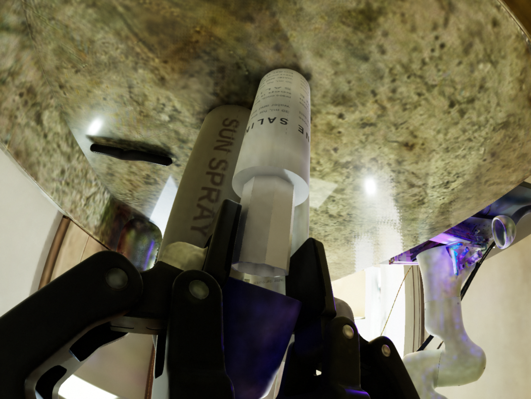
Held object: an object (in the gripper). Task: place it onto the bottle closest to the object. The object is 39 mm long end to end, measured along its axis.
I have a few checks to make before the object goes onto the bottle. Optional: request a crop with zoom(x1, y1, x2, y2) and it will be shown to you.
zoom(150, 189, 360, 399)
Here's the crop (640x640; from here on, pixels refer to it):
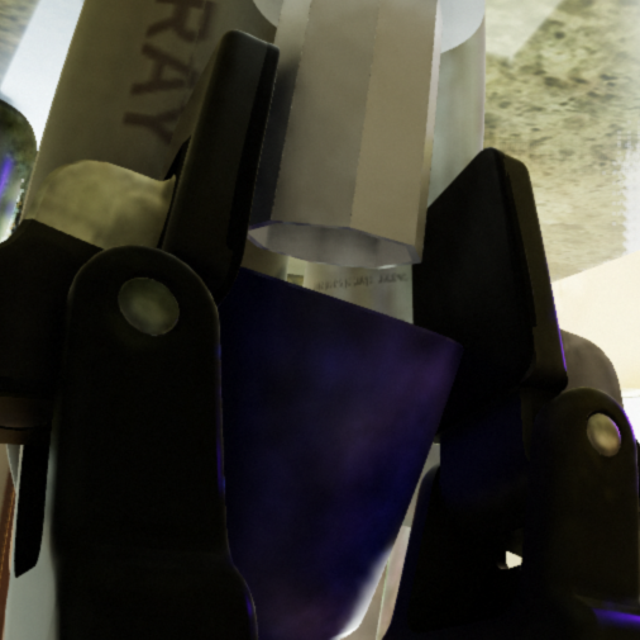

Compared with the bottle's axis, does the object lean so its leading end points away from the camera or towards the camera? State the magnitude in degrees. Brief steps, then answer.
If it were straight, the object would be seen about 82° from end-on
It's seen about 87° from end-on
Its tail end leans 87 - 82 = 5° away from the camera, so its leading end points towards the camera
=> towards, 5°

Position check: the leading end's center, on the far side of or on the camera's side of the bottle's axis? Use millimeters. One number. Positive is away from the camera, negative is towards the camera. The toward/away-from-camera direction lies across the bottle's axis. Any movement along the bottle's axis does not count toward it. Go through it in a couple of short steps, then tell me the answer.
Leading end at (325, 304), bottle at (329, 247)
Gap along the axis ≈ 7.3 mm
Pushed straight on, it lands at (333, 247)
Its miss has a component of 0.4 px towards the camera
Scale that way ≈ 1.7 px/mm
Offset = 0.4 / 1.7 = 0.2 mm
=> -0.2

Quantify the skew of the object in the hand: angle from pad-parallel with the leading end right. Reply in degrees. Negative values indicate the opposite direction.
1

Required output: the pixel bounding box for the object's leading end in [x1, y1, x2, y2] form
[189, 253, 464, 346]

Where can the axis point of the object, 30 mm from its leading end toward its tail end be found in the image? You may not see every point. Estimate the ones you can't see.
(245, 527)

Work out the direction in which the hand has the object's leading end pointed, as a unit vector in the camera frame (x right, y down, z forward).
[0.31, -0.85, 0.42]

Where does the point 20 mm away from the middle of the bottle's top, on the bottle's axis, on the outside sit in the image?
(306, 405)

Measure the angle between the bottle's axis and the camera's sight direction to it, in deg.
78°

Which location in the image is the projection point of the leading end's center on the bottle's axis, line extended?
(321, 304)

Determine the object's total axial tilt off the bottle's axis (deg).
11°
